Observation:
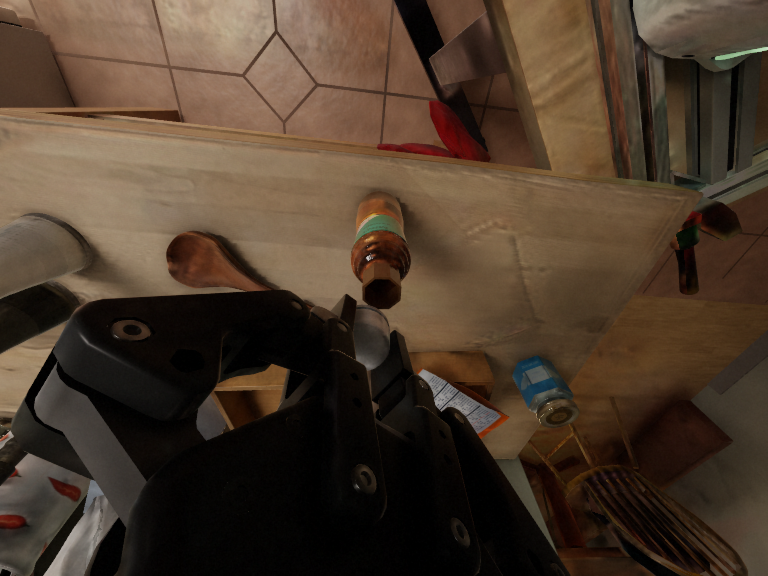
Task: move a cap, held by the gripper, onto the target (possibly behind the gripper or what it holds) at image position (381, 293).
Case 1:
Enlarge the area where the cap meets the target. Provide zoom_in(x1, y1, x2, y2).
zoom_in(280, 240, 430, 390)
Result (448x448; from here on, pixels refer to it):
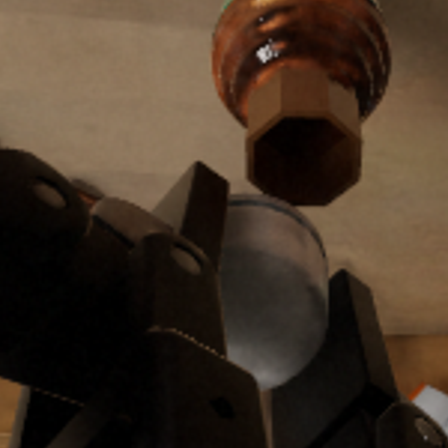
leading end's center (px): (247,265)
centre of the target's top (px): (303,161)
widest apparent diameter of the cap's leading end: 160 px
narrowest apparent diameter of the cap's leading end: 142 px
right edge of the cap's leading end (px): (326,266)
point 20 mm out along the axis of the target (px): (305,225)
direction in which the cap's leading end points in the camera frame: [-0.05, -0.33, 0.94]
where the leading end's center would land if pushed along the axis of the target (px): (250,206)
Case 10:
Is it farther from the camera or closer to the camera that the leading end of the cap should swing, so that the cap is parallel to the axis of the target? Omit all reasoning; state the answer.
closer
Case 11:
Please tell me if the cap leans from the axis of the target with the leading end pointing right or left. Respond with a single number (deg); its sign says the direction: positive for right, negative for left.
-1
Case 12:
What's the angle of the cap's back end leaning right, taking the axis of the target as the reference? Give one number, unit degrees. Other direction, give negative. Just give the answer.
1
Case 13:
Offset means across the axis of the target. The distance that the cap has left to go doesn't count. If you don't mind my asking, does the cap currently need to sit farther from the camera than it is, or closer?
closer
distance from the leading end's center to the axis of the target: 15 mm
